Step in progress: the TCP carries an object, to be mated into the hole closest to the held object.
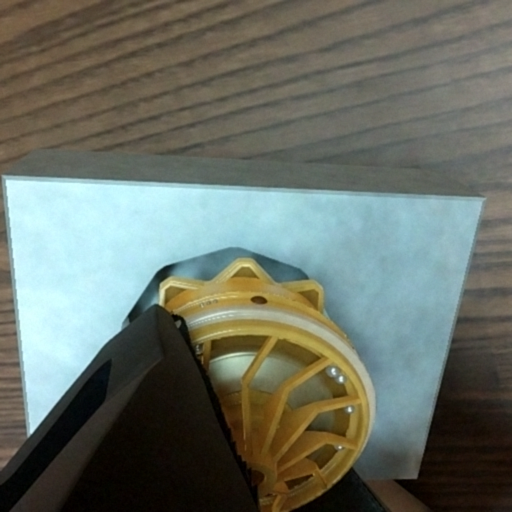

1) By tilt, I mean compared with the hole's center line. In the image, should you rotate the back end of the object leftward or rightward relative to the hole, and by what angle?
Rightward, 2°

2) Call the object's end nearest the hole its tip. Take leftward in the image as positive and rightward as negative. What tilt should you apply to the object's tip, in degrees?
2°

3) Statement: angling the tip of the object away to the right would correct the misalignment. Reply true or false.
false

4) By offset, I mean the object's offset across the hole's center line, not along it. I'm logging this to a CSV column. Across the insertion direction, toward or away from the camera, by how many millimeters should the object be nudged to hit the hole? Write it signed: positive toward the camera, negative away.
-1.8

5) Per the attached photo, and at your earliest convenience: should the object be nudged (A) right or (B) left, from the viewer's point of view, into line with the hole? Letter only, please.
B

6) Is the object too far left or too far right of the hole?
right

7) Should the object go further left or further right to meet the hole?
left

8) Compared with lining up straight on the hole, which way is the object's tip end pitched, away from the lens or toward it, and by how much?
Toward the lens, 2°

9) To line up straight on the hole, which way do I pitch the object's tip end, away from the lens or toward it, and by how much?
Away from the lens, 2°

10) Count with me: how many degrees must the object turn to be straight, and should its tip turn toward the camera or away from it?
2 degrees, away from the camera.
